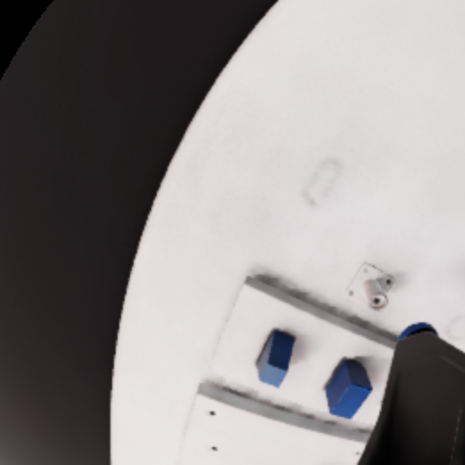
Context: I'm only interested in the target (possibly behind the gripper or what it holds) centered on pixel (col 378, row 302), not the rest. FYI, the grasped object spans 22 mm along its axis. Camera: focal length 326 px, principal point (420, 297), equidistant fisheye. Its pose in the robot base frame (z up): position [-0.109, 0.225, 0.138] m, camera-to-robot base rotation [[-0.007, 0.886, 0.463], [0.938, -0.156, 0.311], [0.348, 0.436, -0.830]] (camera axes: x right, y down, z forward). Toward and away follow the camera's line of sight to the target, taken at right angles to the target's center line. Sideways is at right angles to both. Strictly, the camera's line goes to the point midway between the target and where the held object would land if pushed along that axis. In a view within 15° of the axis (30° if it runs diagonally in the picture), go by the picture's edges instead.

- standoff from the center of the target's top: 28.5 mm
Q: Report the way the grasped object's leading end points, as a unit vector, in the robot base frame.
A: [-0.07, -0.01, -1.00]
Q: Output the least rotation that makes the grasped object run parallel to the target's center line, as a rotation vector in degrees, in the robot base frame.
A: [1, -4, 0]
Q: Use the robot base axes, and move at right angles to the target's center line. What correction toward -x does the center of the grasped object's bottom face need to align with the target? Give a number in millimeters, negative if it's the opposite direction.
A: 0.4
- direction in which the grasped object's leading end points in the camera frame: [-0.36, -0.49, 0.79]
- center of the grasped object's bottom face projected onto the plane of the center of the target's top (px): (392, 301)
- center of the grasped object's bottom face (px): (416, 339)
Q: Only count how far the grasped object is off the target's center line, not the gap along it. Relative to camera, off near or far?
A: Far
